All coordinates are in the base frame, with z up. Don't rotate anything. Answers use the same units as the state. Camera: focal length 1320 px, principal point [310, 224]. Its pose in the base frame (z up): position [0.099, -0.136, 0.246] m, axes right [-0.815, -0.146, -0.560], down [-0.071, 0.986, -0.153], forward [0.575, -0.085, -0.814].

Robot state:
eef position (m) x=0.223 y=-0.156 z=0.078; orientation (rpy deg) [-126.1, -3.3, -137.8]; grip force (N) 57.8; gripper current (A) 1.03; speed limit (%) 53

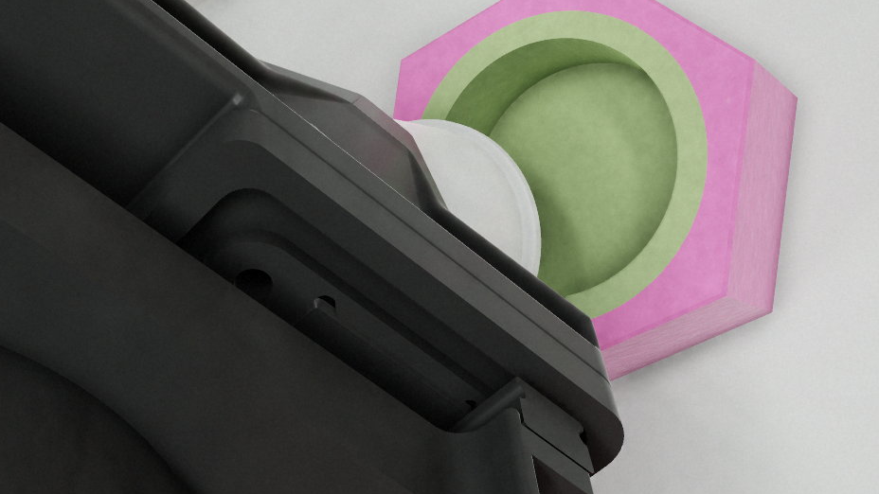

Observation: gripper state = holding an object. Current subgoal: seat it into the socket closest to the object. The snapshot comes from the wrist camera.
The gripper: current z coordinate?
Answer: 0.078 m
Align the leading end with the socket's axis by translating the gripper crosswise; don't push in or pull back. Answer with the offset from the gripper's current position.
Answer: x=-0.018 y=-0.017 z=0.000
